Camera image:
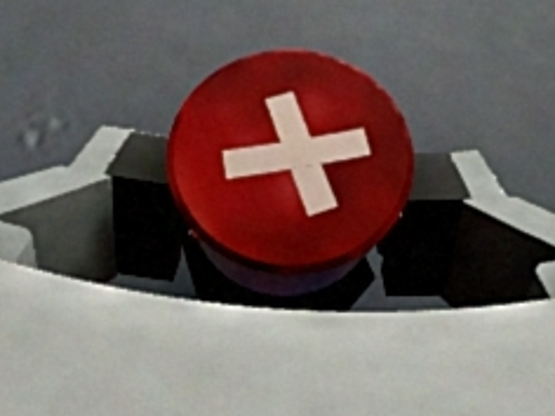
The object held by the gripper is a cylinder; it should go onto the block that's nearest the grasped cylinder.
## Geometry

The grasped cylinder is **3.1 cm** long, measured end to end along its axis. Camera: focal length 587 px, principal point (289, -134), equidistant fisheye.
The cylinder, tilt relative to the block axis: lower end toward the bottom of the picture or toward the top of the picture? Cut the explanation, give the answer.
Up
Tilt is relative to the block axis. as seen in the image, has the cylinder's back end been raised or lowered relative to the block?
it's been lowered.
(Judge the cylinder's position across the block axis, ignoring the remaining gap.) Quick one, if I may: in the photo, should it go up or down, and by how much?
Down, 9.1 mm
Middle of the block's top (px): (277, 262)
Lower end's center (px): (284, 209)
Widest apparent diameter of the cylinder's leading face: 183 px
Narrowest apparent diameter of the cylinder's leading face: 167 px
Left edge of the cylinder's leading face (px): (192, 205)
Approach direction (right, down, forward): [-0.03, 0.76, 0.65]
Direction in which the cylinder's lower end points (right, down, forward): [-0.03, 0.73, 0.68]
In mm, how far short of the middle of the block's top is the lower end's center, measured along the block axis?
Unclear when looking along the axis: about 0 to 6 mm. A side view would settle it.
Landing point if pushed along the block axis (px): (284, 213)
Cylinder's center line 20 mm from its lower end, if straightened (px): (288, 171)
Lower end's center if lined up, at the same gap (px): (277, 259)
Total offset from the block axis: 9.2 mm
